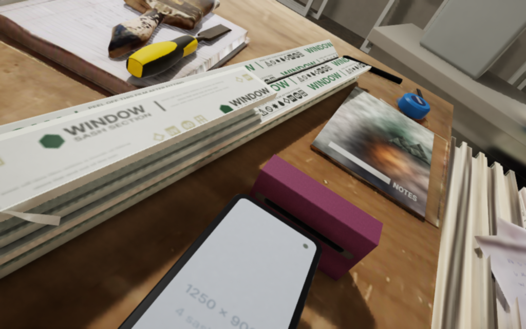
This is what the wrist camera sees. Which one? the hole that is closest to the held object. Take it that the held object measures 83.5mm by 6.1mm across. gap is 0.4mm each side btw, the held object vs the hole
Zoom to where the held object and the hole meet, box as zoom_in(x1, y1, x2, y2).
zoom_in(160, 59, 430, 329)
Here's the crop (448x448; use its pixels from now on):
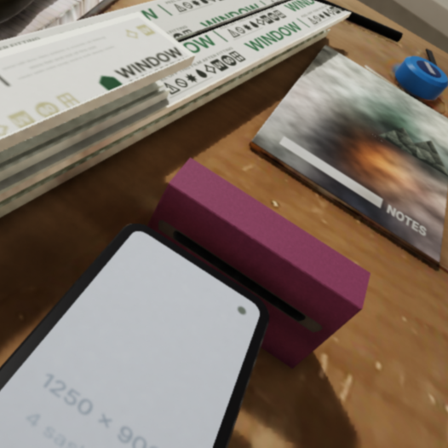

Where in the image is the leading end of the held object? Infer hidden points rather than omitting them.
[200, 263]

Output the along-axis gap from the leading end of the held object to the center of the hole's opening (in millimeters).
21 mm

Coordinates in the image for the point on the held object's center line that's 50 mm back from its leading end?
[161, 330]

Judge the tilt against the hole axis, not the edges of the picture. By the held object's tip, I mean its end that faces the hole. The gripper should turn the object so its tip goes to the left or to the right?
So the tip goes to the right.

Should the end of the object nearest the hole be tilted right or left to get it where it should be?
right

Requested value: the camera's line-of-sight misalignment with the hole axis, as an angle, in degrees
47°

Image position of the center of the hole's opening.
[237, 275]

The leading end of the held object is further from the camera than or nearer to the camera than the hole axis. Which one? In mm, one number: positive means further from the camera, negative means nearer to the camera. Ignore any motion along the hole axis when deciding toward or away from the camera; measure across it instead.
-16

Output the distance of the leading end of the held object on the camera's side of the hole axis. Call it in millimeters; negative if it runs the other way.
16

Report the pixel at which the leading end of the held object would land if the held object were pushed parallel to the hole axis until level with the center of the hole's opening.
[215, 239]

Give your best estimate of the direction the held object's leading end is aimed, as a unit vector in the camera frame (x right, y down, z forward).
[0.37, -0.43, 0.82]

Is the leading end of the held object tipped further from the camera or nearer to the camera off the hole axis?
Further

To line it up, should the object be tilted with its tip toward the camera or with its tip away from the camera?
Tilt it 7° with its tip toward the camera.

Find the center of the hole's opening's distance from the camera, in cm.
29.1 cm

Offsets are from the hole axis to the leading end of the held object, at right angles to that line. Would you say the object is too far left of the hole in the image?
Yes

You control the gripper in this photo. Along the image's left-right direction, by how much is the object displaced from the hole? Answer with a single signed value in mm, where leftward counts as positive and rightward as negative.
+20 mm
